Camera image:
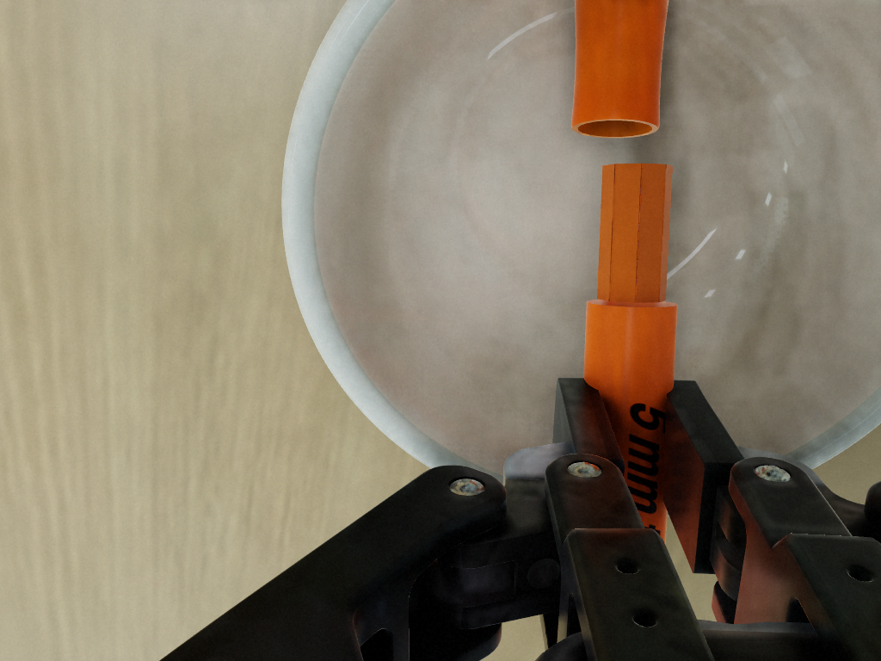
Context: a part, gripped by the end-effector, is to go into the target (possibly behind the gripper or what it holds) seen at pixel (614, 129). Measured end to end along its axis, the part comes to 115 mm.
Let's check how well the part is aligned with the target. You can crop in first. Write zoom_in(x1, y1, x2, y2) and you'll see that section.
zoom_in(410, 20, 790, 400)
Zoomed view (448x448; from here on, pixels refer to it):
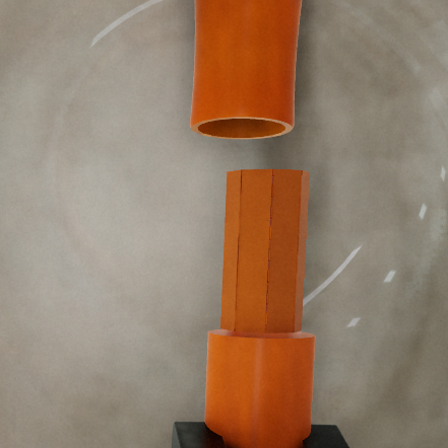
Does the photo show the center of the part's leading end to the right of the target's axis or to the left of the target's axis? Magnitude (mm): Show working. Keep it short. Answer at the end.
Leading end at (268, 172), target at (241, 128)
Gap along the axis ≈ 8.4 mm
Pushed straight in, it lands at (270, 121)
Its miss has a component of 29.2 px right
Scale that way ≈ 6.04 px/mm
Offset = 29.2 / 6.04 = 4.8 mm
Answer: right, 4.8 mm
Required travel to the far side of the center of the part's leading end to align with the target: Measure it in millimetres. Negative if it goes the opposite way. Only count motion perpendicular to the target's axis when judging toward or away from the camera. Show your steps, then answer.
Leading end at (268, 172), target at (241, 128)
Gap along the axis ≈ 8.4 mm
Pushed straight in, it lands at (270, 121)
Its miss has a component of 7.1 px to the near side
Scale that way ≈ 1.36 px/mm
Offset = 7.1 / 1.36 = 5.2 mm
Answer: 5.2
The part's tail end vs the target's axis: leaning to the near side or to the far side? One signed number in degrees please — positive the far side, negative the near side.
6
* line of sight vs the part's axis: 86°
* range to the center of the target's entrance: 17.4 cm
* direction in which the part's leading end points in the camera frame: [0.02, -0.99, -0.13]
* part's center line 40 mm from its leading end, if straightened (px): (255, 410)
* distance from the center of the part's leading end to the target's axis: 7.1 mm
